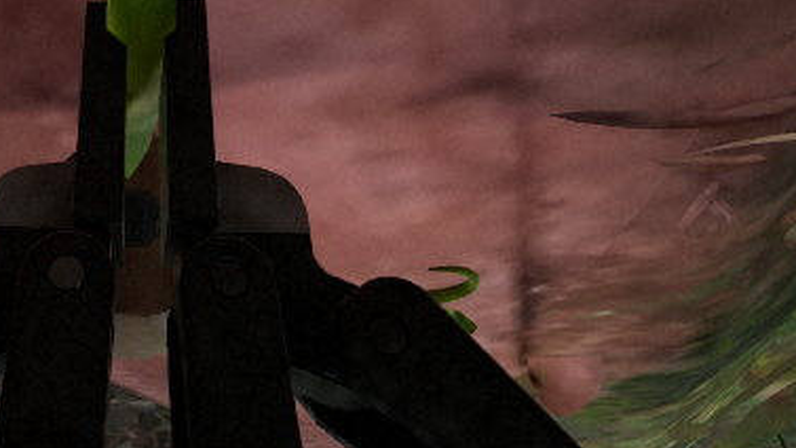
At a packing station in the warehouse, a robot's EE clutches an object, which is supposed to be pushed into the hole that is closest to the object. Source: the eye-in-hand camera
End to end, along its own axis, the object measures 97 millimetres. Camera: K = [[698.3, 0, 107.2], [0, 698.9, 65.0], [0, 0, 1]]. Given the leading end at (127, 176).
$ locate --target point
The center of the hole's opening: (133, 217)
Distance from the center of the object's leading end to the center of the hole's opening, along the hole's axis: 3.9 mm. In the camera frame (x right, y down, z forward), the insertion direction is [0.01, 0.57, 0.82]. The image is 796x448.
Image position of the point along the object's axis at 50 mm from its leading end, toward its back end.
(137, 53)
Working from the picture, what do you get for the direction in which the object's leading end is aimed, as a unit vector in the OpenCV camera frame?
[-0.01, 0.54, 0.84]
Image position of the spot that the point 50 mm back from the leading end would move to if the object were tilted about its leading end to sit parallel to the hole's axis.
(132, 46)
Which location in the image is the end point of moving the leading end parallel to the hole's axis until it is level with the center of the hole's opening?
(127, 183)
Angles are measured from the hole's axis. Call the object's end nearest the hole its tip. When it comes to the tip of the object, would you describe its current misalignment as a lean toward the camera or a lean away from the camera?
Away
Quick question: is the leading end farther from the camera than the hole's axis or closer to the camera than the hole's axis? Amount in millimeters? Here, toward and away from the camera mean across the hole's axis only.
Farther, 8 mm
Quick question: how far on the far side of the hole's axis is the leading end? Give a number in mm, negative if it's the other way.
+8
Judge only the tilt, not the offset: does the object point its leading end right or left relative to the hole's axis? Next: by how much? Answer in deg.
Left, 1.1°
